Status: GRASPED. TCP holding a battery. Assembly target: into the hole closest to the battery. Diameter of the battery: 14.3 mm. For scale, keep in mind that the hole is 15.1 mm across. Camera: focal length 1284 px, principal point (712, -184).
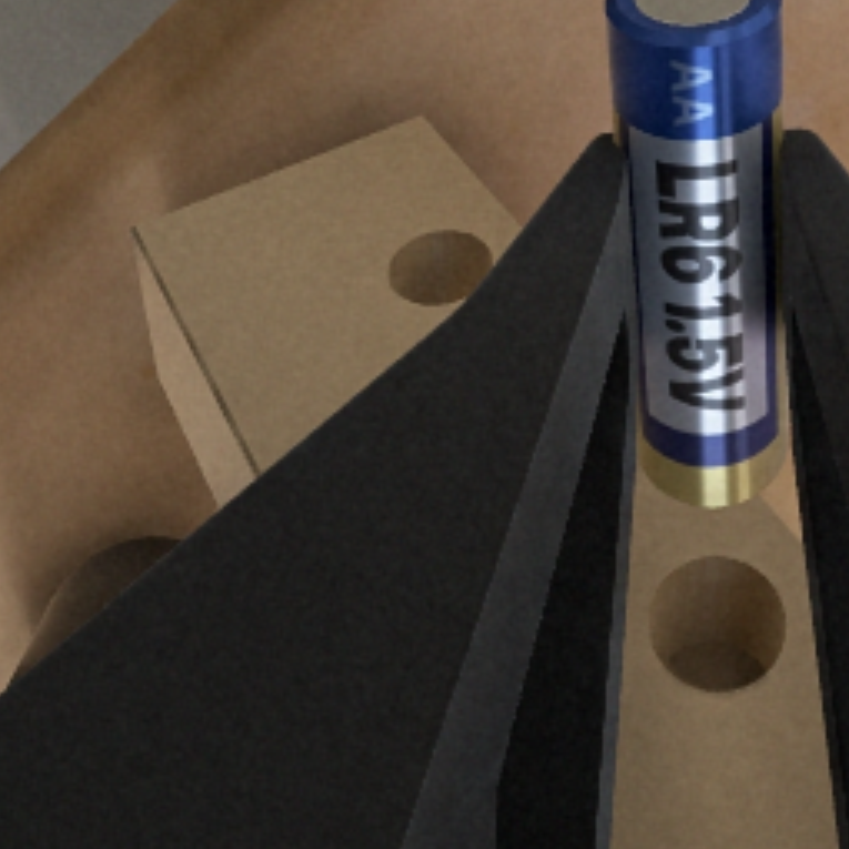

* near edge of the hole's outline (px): (713, 692)
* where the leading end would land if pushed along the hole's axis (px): (703, 663)
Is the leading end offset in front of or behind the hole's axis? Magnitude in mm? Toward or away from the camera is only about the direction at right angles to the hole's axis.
in front, 4.8 mm
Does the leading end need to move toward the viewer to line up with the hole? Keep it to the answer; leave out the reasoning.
no
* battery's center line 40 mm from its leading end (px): (697, 100)
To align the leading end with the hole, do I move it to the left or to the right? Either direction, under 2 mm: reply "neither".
neither
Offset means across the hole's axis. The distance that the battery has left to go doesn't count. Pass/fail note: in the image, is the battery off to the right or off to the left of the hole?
Off to the left
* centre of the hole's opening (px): (717, 620)
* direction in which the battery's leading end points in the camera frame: [0.03, 0.92, 0.38]
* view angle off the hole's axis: 34.0 degrees
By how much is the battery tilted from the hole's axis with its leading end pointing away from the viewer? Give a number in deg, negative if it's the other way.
-1.2
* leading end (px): (713, 450)
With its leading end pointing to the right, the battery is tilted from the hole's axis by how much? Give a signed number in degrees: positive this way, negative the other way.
3.9
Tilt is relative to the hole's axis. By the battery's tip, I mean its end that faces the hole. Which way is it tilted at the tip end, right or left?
right
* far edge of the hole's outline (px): (720, 556)
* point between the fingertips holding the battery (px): (706, 187)
